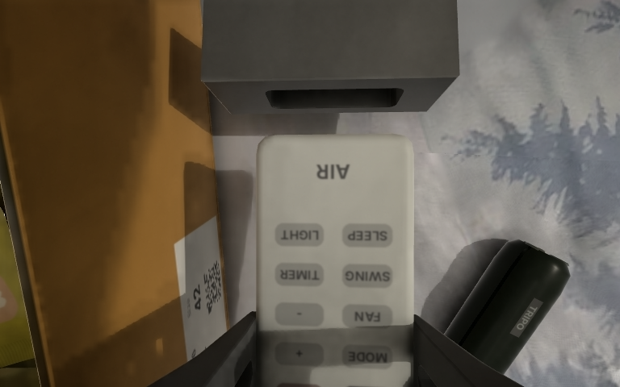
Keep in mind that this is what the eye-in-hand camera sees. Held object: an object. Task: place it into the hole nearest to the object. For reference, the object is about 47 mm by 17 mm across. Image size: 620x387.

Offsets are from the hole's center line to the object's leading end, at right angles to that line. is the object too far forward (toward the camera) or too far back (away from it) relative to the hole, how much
too far forward, 15.4 mm

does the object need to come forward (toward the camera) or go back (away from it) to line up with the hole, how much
back, 15.4 mm

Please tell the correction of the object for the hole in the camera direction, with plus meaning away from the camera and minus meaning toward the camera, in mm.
+15.4 mm

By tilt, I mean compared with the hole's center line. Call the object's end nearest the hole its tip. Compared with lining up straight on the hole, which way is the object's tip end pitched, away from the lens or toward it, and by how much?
Toward the lens, 5°
